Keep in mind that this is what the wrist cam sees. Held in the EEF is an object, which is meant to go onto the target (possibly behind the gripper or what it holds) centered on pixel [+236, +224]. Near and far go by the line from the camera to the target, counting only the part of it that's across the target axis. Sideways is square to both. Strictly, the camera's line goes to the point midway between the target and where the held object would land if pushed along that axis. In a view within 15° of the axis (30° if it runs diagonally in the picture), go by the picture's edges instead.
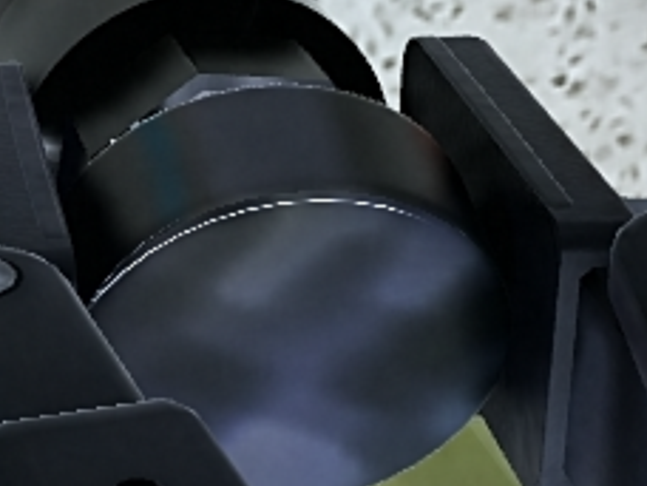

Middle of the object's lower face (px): [252, 246]
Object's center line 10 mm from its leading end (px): [280, 339]
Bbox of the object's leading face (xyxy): [41, 78, 466, 395]
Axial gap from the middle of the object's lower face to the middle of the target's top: 0.4 cm
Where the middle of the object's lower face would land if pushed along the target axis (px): [237, 222]

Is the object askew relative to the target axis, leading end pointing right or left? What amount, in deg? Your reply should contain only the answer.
Right, 11°

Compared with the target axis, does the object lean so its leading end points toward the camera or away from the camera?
Toward

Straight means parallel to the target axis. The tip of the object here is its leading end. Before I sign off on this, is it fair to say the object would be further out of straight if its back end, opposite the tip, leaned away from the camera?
Yes

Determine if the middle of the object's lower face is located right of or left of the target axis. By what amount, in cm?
0.0 cm
